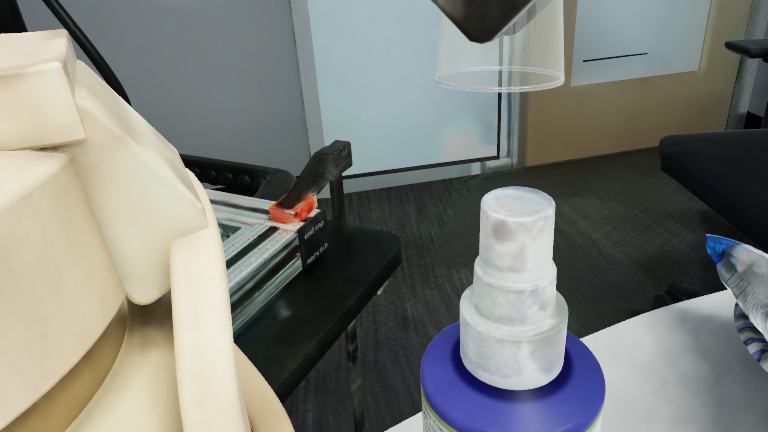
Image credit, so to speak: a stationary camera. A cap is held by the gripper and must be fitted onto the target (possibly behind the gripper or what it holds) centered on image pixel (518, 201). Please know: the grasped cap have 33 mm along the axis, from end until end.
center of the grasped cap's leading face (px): (498, 80)
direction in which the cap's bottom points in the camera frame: [0.03, 0.92, 0.38]
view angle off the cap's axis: 80°
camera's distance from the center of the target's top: 14.6 cm
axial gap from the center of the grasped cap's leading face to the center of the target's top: 29.6 mm
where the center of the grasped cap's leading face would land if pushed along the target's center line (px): (495, 203)
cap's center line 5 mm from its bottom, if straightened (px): (498, 56)
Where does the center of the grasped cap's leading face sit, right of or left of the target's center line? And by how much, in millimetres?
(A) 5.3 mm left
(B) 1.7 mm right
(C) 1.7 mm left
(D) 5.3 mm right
A
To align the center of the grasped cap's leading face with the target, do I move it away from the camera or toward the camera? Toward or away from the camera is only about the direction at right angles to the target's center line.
away
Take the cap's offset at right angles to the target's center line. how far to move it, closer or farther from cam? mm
farther, 1.5 mm
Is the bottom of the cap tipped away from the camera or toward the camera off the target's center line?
toward
